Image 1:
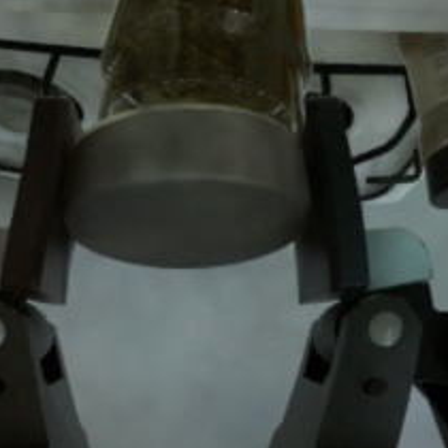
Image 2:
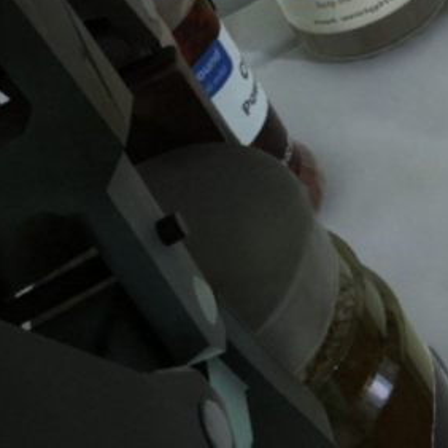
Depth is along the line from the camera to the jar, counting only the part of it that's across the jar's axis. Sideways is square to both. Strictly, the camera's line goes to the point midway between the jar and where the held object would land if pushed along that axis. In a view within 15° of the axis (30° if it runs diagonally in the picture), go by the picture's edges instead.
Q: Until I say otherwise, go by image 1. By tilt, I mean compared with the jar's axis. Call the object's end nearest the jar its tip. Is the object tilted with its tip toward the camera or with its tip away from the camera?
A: It's tilted 5° with its tip away from the camera.
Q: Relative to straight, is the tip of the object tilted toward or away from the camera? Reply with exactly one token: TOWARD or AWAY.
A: AWAY
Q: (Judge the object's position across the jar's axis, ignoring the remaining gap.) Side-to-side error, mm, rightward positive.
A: -2.0 mm
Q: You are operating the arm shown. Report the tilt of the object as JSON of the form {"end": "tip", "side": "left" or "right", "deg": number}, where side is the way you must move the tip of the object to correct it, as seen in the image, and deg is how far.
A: {"end": "tip", "side": "right", "deg": 6}
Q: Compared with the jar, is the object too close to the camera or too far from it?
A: Too far
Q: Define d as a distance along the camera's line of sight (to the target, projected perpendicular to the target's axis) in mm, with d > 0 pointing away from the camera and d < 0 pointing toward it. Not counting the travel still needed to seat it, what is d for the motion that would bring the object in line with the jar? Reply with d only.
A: -5.4
